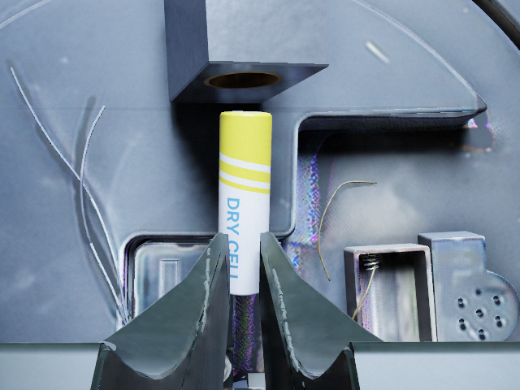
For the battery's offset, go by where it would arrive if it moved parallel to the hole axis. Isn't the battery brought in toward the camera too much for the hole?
Yes
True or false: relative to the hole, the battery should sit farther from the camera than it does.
True
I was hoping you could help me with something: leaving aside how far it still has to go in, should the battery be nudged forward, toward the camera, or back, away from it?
back
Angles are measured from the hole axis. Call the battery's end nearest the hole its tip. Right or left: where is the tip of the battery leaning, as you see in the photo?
right
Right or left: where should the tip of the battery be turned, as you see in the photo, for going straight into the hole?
left
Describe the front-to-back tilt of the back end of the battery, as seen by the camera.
Leaning away from the camera
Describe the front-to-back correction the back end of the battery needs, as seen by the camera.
Leaning toward the camera
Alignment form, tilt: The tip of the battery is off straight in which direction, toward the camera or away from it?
The tip is off straight by 11° toward the camera.
